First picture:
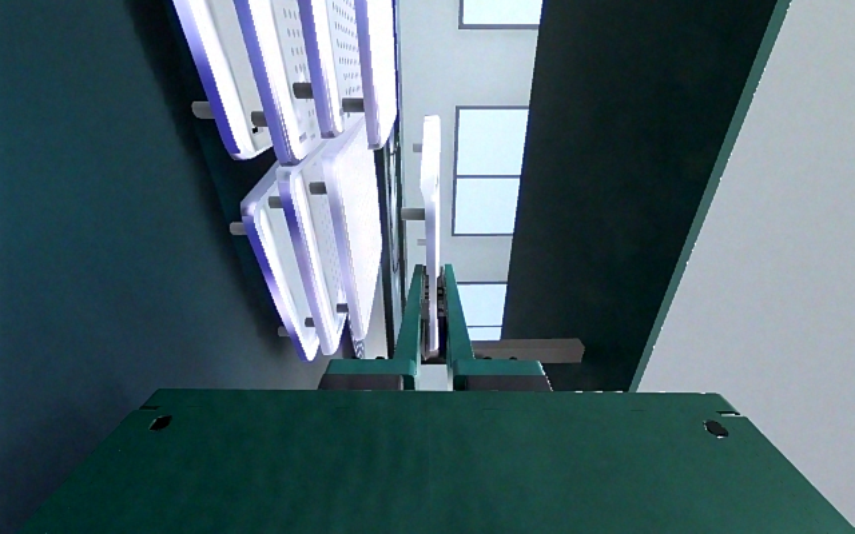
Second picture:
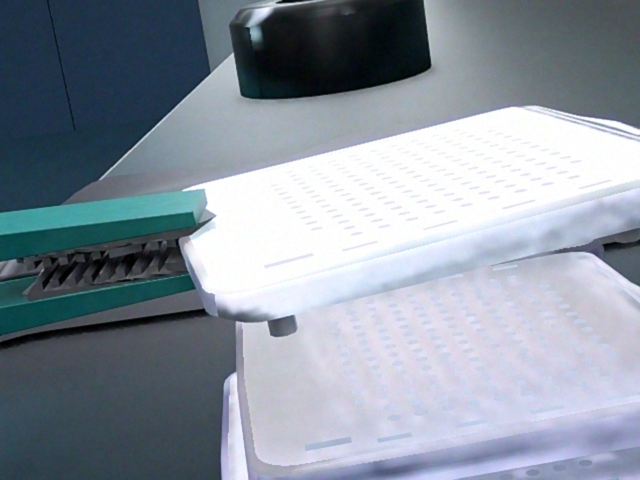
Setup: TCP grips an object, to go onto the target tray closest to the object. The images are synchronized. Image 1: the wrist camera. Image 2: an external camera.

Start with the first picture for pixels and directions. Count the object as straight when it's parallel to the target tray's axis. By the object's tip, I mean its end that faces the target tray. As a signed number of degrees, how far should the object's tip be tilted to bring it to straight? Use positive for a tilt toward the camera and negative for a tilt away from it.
+3°

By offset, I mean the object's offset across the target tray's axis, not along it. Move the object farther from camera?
Yes

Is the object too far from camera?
No

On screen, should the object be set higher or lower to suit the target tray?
higher

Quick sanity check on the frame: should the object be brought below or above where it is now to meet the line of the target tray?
Above
